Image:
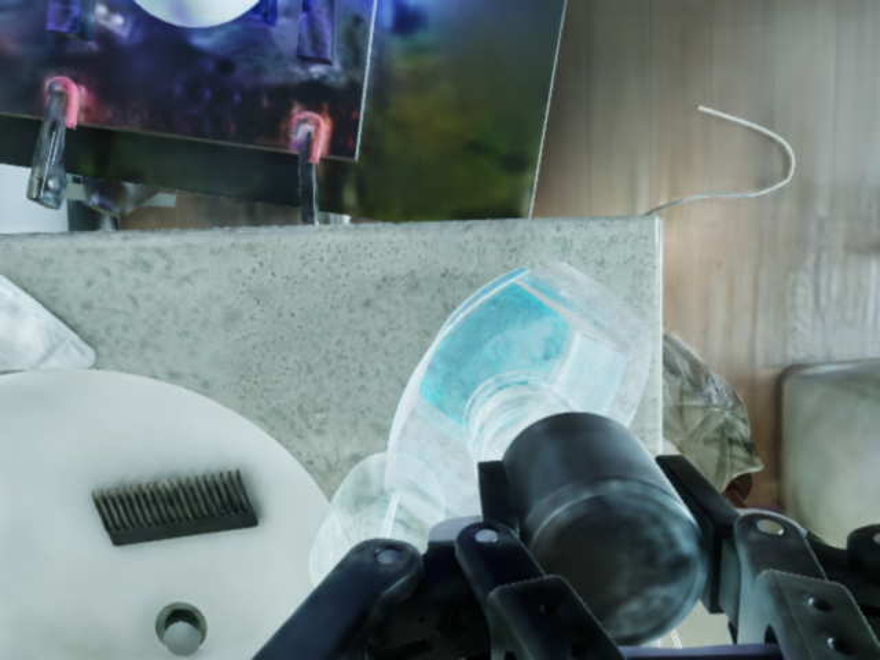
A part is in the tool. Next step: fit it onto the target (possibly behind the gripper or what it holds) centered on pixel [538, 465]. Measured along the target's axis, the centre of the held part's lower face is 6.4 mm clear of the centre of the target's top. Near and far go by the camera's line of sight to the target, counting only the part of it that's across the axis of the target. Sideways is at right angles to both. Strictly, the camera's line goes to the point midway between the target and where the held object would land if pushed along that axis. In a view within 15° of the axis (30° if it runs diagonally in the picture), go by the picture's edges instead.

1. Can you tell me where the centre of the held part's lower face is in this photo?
[574, 482]
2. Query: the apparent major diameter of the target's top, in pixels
122 px
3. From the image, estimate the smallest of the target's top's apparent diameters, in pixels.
117 px
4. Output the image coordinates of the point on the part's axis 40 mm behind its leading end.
[610, 564]
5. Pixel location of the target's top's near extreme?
[513, 411]
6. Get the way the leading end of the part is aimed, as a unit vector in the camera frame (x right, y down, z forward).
[0.03, -0.19, 0.98]
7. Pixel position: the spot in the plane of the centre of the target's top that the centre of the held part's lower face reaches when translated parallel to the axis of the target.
[570, 475]
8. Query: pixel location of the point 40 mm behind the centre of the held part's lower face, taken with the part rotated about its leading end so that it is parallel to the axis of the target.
[609, 547]
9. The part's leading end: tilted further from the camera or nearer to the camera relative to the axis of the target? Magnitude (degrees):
nearer, 5°
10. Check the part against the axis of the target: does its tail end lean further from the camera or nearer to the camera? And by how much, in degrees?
further, 5°
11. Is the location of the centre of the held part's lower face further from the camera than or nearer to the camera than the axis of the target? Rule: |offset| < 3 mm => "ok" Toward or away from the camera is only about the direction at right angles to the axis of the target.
further
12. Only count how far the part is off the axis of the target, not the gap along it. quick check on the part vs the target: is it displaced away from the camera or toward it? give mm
away from the camera, 6.3 mm
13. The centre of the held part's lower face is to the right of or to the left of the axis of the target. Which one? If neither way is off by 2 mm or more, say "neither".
right
